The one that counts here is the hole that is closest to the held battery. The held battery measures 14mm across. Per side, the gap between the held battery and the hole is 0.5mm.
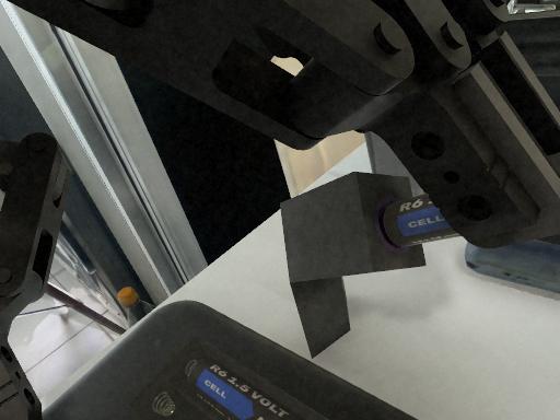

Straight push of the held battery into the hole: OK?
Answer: Yes. It's lined up and straight, so push it straight in.
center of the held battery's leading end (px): (397, 225)
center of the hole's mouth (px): (395, 224)
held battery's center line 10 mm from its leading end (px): (425, 218)
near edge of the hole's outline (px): (379, 227)
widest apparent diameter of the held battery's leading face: 45 px
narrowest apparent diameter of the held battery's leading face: 28 px
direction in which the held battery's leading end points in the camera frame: [-0.56, 0.23, 0.79]
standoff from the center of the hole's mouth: 0.5 mm
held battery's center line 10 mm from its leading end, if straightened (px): (425, 218)
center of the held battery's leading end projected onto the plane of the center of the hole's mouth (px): (396, 225)
